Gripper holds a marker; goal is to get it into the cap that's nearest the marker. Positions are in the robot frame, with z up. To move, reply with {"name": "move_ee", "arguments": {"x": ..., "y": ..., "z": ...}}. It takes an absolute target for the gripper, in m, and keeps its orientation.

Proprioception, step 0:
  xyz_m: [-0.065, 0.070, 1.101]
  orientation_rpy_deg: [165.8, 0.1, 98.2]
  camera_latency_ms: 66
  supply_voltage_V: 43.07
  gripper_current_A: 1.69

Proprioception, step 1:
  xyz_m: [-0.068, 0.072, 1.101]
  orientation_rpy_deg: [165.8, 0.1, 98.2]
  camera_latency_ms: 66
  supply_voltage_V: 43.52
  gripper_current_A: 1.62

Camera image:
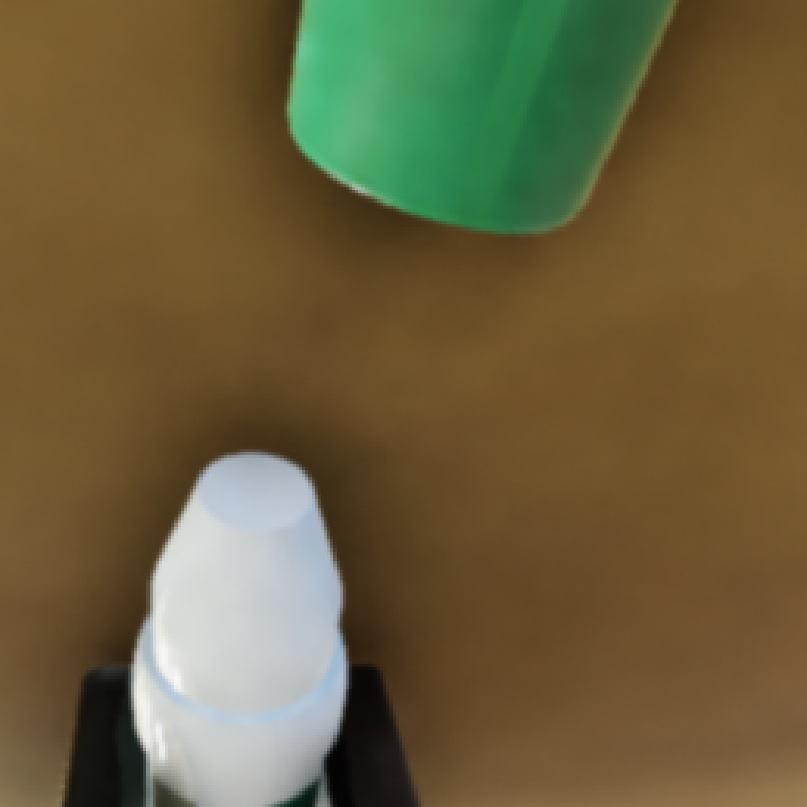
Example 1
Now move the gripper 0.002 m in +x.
{"name": "move_ee", "arguments": {"x": -0.066, "y": 0.072, "z": 1.101}}

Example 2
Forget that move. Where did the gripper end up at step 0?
[-0.065, 0.070, 1.101]

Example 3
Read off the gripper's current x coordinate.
-0.068 m
